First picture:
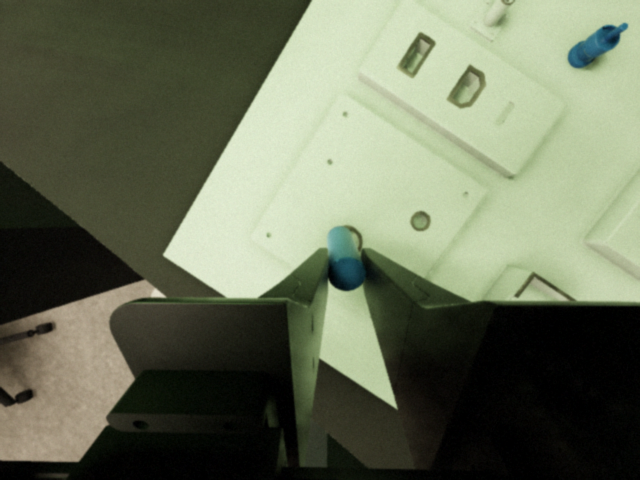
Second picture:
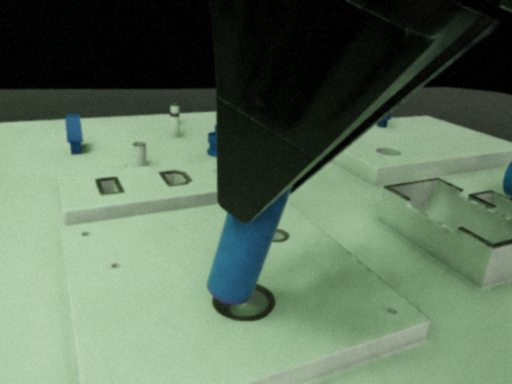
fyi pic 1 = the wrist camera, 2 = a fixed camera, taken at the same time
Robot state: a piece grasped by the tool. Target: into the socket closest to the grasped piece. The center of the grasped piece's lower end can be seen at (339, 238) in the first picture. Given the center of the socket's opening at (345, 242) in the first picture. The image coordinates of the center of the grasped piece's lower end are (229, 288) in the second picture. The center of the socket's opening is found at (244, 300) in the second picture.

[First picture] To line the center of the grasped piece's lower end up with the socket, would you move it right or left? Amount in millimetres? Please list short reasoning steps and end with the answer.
Leading end at (339, 238), socket at (345, 242)
Gap along the axis ≈ 6.1 mm
Pushed straight in, it lands at (339, 237)
Its miss has a component of 6.6 px left
Scale that way ≈ 1.54 px/mm
Offset = 6.6 / 1.54 = 4.3 mm
=> 4.3 mm right

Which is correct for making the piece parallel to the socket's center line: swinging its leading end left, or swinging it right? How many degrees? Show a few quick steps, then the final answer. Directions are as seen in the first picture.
Leading end at (339, 238)
30 mm back along its center line: (343, 256)
If it were straight, that would be at (341, 242)
The difference has a component of 1.6 px right
At about 2.02 px/mm, that's 1.6 / 2.02 = 0.8 mm
Its tail end leans asin(0.8 / 30) = 2° that way, so its leading end points left
=> 2° right

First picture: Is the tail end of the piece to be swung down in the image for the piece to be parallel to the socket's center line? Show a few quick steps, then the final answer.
Leading end at (339, 238)
30 mm back along its center line: (343, 256)
If it were straight, that would be at (341, 242)
The difference has a component of 14.1 px down in the image
At about 2.0 px/mm, that's 14.1 / 2.0 = 7.0 mm
Its tail end leans asin(7.0 / 30) = 13° that way, so its leading end points up in the image
=> No

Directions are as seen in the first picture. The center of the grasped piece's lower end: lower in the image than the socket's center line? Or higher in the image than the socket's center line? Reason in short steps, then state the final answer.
Leading end at (339, 238), socket at (345, 242)
Gap along the axis ≈ 6.1 mm
Pushed straight in, it lands at (339, 237)
Its miss has a component of 5.1 px up in the image
Scale that way ≈ 1.53 px/mm
Offset = 5.1 / 1.53 = 3.3 mm
=> Higher
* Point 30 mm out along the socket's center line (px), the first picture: (349, 248)
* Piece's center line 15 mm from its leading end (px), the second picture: (240, 254)
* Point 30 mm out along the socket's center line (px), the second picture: (248, 223)
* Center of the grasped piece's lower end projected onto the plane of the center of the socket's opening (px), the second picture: (229, 303)
